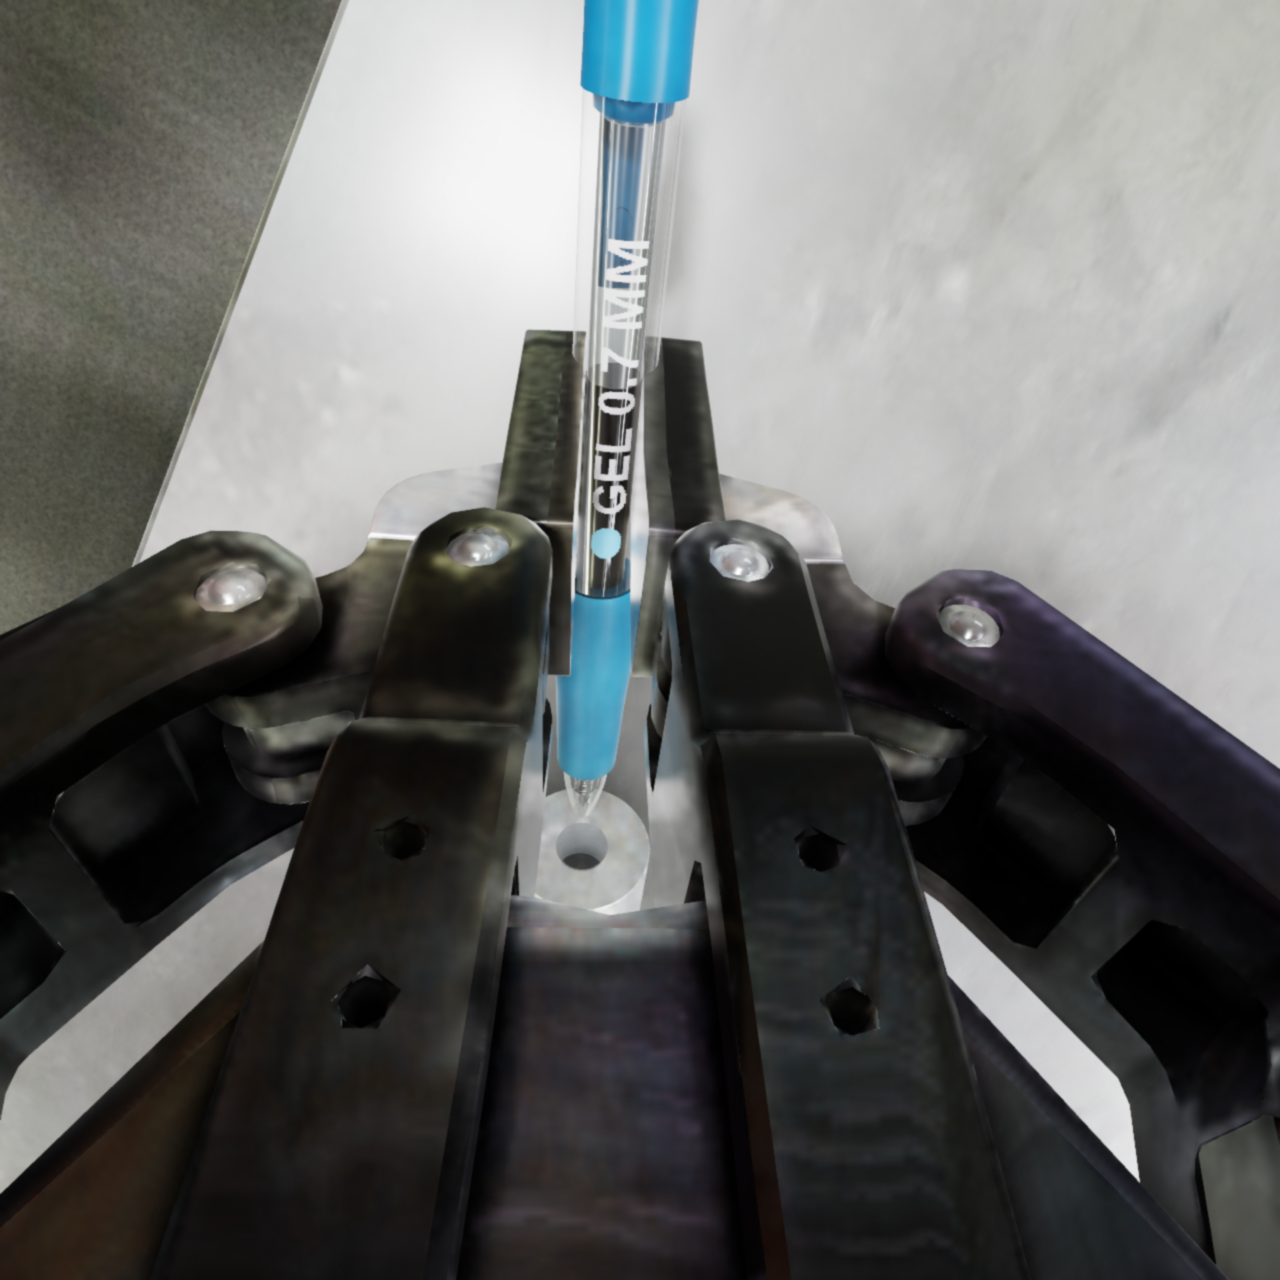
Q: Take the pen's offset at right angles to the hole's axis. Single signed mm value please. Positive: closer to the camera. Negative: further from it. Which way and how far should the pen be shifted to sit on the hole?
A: 2.5

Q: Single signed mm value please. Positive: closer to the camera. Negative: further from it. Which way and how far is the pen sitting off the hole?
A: -2.5

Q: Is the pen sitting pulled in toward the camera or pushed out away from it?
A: Pushed out away from the camera, 2.5 mm.

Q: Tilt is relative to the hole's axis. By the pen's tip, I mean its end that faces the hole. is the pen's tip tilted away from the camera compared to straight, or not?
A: no

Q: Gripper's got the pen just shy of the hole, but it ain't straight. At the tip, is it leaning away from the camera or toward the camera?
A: Toward
